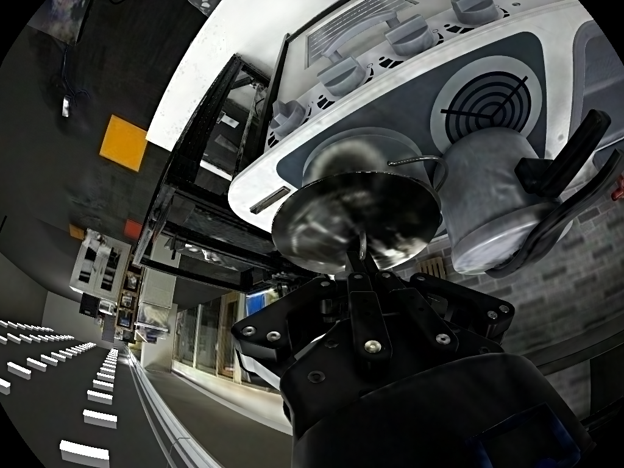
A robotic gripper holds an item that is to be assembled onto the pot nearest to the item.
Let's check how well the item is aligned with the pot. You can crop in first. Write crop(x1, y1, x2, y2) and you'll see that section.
crop(160, 0, 510, 350)
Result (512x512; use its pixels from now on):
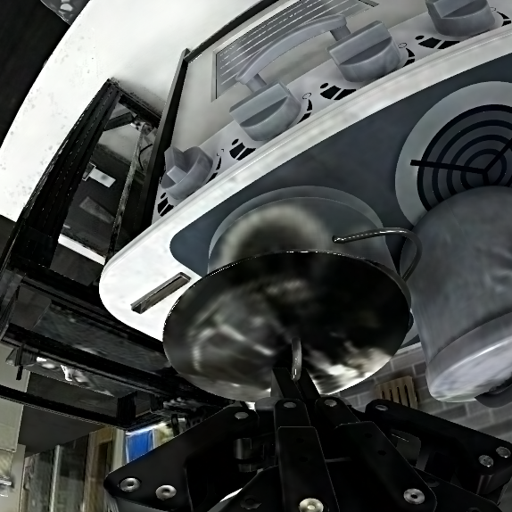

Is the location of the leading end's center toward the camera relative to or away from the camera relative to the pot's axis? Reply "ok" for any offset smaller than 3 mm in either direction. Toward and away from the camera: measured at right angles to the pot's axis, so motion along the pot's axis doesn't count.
Toward

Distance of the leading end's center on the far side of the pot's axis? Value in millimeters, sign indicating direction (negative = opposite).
-23.5

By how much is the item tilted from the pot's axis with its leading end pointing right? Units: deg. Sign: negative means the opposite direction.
-1

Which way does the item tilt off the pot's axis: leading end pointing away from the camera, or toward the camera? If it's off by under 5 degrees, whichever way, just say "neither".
Away

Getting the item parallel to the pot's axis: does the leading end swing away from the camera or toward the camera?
Toward

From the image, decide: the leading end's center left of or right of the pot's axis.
Left

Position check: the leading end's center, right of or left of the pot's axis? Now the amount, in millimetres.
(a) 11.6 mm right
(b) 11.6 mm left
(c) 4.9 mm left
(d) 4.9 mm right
b

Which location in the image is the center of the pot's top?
(308, 327)

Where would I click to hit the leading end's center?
(288, 345)

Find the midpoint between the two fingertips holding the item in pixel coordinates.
(288, 386)

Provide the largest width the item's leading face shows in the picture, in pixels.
247 px

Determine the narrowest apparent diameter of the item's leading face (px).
150 px

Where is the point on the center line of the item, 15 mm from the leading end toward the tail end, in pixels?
(291, 372)

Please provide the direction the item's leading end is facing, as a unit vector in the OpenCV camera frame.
[0.00, -0.81, 0.58]

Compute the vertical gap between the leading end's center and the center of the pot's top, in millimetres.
22.0 mm

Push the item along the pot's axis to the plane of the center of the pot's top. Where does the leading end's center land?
(284, 307)
